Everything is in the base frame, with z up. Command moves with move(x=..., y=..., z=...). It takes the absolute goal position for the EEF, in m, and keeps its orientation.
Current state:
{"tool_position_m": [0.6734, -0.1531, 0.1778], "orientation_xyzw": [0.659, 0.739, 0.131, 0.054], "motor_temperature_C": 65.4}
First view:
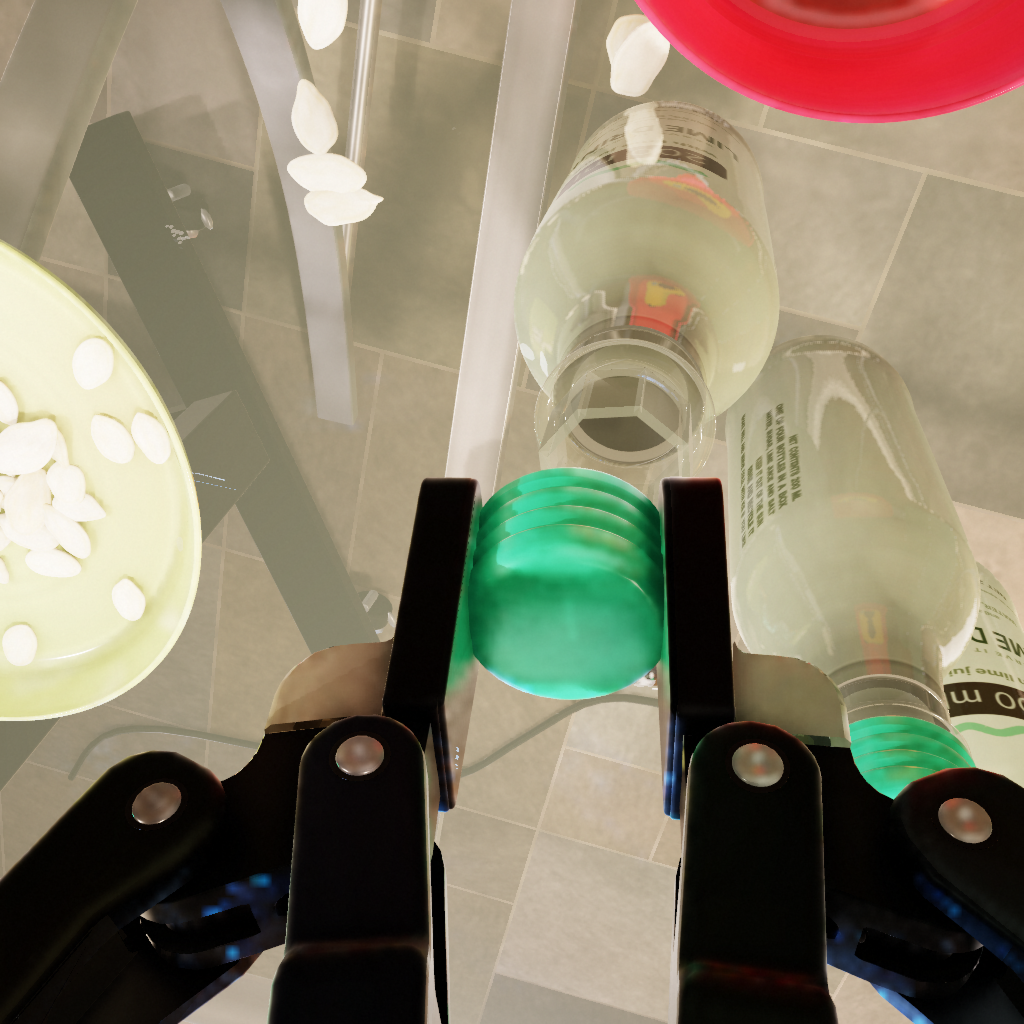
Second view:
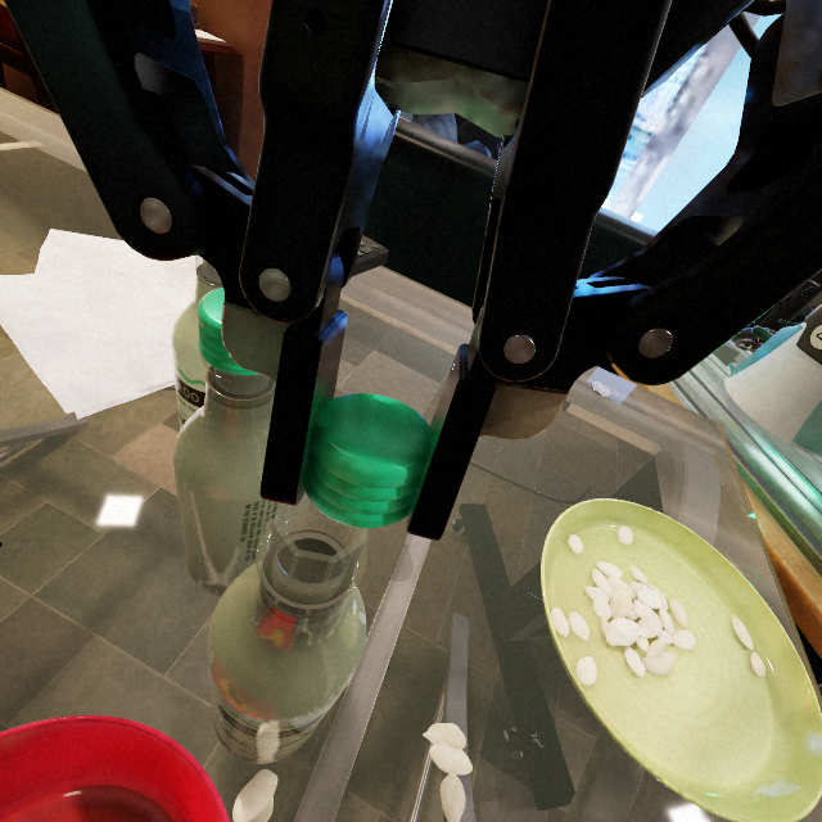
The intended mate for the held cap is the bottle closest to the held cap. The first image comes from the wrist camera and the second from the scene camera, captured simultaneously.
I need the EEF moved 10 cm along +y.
move(x=0.6734, y=-0.0531, z=0.1778)
